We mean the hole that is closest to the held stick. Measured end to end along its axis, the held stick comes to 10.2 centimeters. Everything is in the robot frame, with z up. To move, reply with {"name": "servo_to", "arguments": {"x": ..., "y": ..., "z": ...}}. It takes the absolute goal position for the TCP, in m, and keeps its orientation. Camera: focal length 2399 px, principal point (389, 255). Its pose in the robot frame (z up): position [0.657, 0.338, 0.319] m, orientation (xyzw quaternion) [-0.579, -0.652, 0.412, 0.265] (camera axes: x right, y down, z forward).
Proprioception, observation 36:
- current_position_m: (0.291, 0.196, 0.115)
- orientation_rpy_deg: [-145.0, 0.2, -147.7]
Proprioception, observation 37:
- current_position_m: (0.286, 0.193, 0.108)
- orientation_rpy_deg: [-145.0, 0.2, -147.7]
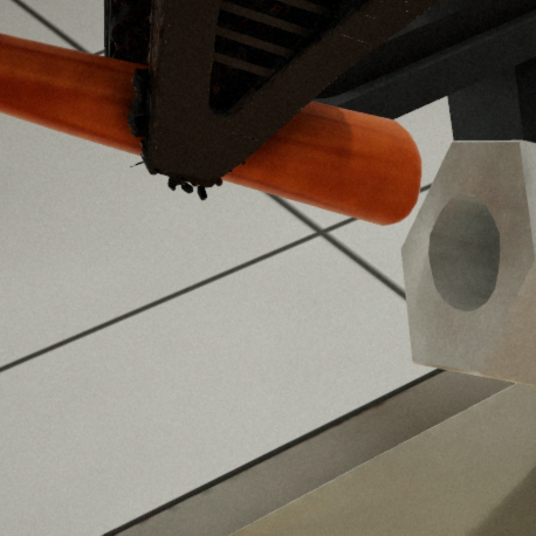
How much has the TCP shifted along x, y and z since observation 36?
(-0.005, -0.003, -0.007)

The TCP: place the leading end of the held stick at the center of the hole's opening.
{"name": "servo_to", "arguments": {"x": 0.287, "y": 0.204, "z": 0.091}}
